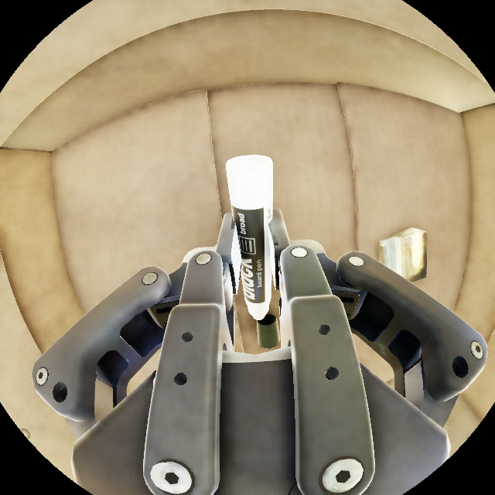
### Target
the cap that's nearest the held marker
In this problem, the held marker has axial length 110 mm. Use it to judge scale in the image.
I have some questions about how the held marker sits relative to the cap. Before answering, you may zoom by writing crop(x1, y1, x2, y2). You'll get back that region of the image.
crop(210, 260, 320, 370)
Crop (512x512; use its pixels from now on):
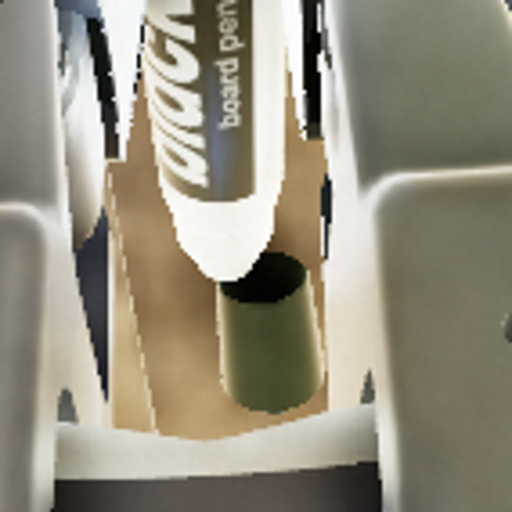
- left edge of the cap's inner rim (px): (218, 283)
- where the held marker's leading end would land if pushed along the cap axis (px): (230, 293)
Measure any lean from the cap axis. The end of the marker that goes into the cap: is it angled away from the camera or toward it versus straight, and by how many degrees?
Away from the camera, 25°
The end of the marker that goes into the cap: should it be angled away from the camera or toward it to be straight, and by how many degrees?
Toward the camera, 25°
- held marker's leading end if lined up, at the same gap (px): (258, 245)
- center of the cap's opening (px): (262, 278)
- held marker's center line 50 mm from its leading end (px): (213, 41)
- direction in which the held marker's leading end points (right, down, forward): [0.07, 0.77, 0.63]
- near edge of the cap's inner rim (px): (266, 304)
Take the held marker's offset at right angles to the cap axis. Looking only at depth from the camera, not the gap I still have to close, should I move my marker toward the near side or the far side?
Toward the far side.
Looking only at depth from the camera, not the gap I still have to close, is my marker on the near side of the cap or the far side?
It's on the near side.
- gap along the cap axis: 6.7 mm
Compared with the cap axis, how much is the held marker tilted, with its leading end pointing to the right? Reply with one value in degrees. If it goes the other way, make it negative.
-3
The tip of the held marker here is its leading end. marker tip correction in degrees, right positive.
3
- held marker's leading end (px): (225, 259)
